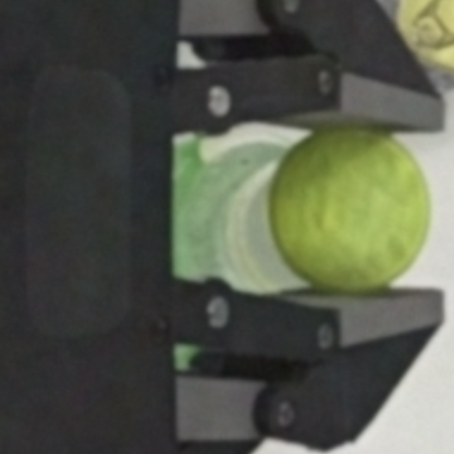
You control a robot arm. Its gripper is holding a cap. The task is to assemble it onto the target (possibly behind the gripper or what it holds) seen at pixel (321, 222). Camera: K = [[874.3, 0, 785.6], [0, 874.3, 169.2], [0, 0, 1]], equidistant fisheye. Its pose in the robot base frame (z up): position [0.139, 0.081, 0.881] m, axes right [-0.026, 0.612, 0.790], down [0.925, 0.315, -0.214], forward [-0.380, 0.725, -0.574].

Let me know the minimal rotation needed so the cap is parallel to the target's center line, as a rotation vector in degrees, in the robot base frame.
[-14, -14, 0]

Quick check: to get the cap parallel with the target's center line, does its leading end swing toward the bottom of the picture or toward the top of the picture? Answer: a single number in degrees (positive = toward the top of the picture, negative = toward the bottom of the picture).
-2

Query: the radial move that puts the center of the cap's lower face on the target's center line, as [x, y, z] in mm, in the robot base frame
[0.2, 0.4, 0.0]

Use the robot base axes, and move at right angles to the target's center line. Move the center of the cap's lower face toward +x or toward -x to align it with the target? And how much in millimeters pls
+x, 0.2 mm

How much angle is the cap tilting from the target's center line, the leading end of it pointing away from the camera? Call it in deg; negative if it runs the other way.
20

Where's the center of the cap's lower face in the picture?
[343, 210]

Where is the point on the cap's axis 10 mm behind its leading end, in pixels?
[350, 208]

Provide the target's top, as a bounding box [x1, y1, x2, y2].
[261, 157, 377, 287]

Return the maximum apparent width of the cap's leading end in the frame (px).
167 px

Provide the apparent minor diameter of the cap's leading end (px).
157 px

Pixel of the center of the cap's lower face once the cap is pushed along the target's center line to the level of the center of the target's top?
[320, 220]

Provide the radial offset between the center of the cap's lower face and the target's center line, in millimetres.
0.4 mm
